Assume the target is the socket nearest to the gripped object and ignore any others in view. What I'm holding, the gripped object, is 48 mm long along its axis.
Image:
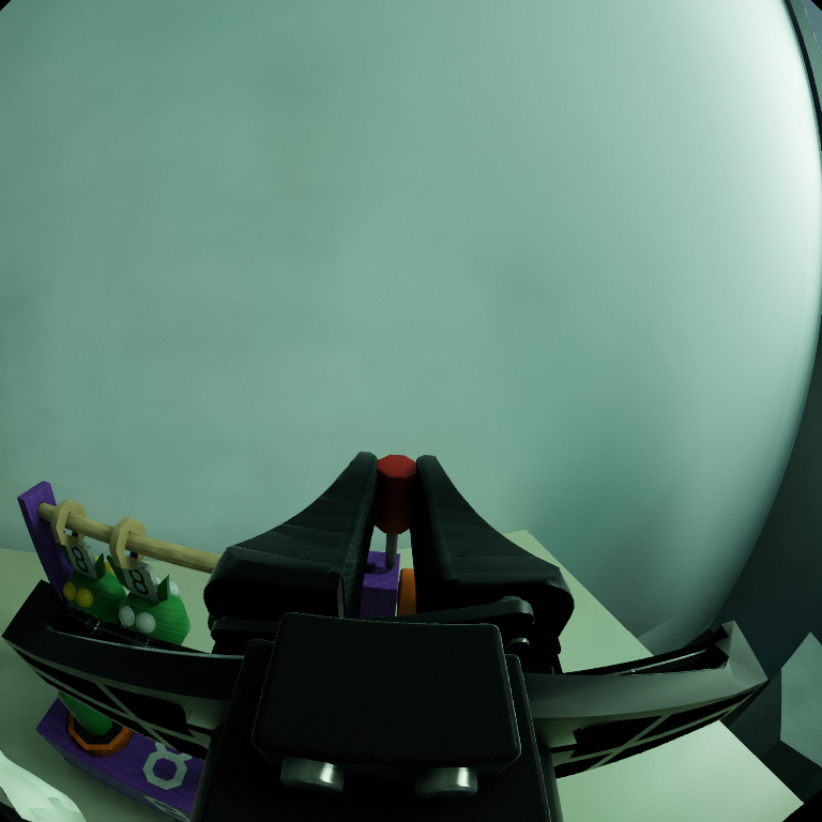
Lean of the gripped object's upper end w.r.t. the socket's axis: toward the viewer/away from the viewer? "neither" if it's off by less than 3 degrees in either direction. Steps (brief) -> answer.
Bottom at [390, 568]
30 mm back along its center line: [393, 509]
If it were straight, that would be at [395, 501]
The difference has a component of 7.3 px toward the viewer
At about 1.51 px/mm, that's 7.3 / 1.51 = 4.8 mm
Its upper end leans asin(4.8 / 30) = 9° that way, so its bottom points away from the viewer
Final answer: Toward
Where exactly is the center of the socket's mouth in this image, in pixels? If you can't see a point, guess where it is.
[367, 567]
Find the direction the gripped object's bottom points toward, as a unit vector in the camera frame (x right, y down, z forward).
[-0.08, 0.89, 0.44]
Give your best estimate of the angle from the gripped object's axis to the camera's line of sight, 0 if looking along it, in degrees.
41 degrees
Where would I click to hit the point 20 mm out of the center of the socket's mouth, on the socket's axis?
[369, 524]
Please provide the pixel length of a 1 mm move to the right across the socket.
2.6
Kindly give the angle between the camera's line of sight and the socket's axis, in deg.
50 degrees
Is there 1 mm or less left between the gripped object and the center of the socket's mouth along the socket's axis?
Yes
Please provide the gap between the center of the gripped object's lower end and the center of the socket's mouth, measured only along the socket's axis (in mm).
0.6 mm
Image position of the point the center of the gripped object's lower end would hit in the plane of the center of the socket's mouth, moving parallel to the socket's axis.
[389, 569]
